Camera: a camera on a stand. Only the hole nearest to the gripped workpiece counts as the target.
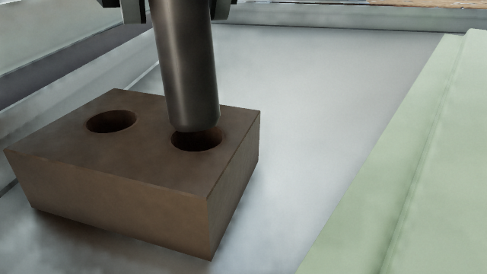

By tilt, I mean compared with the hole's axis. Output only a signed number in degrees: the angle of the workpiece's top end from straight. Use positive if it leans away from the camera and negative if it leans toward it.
15

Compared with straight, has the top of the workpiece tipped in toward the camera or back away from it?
It has tipped 15 degrees back away from the camera.

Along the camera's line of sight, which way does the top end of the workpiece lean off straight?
Away from the camera

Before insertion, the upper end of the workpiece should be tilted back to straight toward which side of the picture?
Right
